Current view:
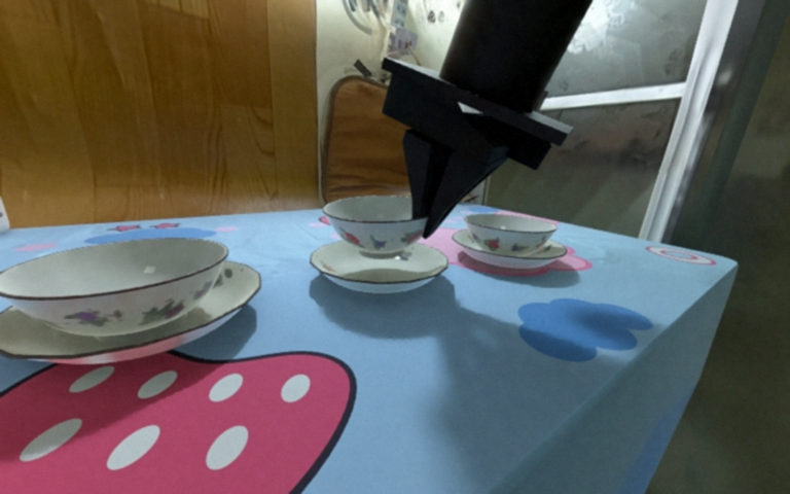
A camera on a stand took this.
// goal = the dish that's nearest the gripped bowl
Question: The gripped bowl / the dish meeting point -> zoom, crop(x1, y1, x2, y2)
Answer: crop(270, 140, 500, 370)
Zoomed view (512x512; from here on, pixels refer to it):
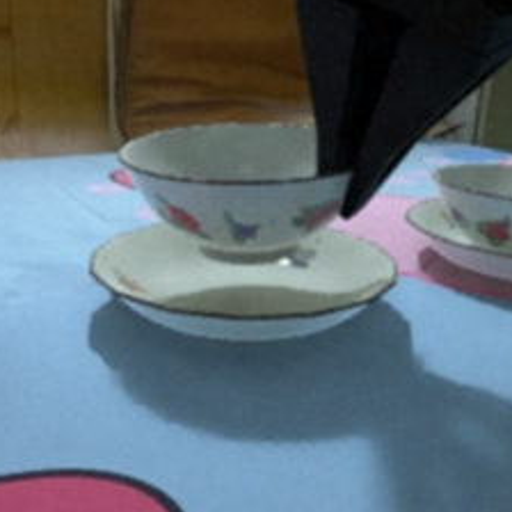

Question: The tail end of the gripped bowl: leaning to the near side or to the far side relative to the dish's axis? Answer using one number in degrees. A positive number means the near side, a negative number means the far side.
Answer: 4

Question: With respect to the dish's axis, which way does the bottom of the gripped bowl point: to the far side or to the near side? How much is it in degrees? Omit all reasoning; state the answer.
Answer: Far side, 4°

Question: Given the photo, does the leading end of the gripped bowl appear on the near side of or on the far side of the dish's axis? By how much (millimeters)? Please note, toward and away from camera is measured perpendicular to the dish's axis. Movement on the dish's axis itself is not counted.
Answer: Hard to tell from this view: probably between 10 mm to the near side and 2 mm to the far side. I'd look again from closer, or from another side.

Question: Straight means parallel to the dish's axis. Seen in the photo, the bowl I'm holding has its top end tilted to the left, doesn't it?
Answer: Yes

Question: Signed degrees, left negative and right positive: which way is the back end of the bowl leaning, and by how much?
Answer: -3°

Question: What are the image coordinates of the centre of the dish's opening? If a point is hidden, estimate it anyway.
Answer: (245, 256)

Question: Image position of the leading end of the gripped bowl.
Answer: (249, 244)

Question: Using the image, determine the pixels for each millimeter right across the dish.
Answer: 2.6

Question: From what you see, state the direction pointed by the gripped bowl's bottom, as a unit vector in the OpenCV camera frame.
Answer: [0.00, 0.94, 0.35]

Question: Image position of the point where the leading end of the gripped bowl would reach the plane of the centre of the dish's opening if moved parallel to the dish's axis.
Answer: (249, 257)

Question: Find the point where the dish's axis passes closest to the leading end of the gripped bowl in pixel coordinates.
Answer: (246, 242)
